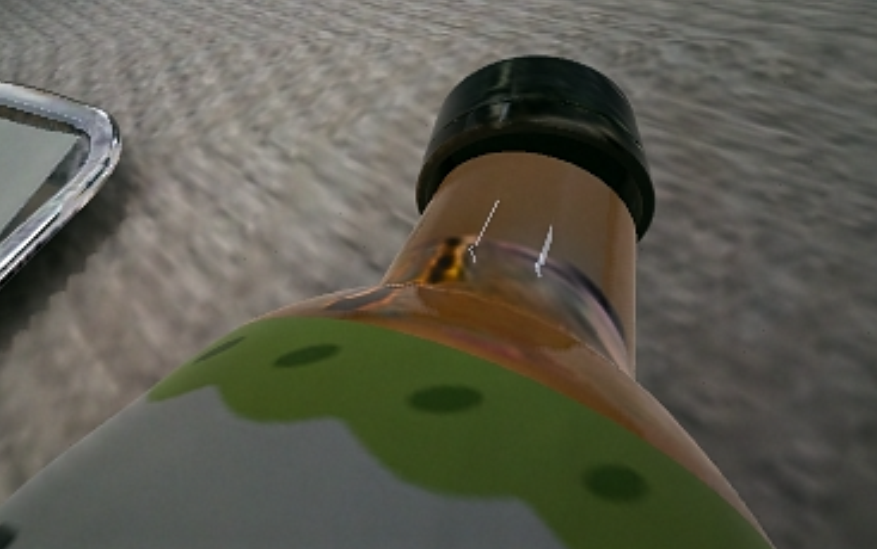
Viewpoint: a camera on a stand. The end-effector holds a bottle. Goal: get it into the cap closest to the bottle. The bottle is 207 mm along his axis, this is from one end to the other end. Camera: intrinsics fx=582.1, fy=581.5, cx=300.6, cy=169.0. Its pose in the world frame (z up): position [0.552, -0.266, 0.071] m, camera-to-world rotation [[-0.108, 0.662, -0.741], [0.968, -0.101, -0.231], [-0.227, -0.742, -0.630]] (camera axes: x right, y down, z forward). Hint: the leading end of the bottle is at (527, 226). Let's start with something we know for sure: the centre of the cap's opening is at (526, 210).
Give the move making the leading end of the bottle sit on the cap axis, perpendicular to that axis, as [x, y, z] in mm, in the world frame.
[0.0, -0.2, -0.2]

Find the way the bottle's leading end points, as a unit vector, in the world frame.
[-0.93, 0.36, -0.03]

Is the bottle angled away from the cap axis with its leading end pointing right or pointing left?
Right

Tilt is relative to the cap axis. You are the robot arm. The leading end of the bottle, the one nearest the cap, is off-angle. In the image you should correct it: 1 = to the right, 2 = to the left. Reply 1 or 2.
2

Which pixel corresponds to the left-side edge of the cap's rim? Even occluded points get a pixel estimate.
(425, 204)

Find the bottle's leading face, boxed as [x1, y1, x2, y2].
[435, 151, 636, 291]

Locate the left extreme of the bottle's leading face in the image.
(435, 209)

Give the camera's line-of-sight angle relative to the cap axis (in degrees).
46

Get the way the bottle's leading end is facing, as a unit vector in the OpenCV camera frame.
[0.46, -0.63, 0.63]

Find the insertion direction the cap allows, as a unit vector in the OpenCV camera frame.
[0.29, -0.67, 0.68]

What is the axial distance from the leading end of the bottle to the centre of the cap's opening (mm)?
3

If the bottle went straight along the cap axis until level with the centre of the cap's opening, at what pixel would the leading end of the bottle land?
(528, 209)

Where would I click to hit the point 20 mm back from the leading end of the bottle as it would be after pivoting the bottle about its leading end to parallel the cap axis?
(523, 355)

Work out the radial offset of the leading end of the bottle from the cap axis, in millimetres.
0
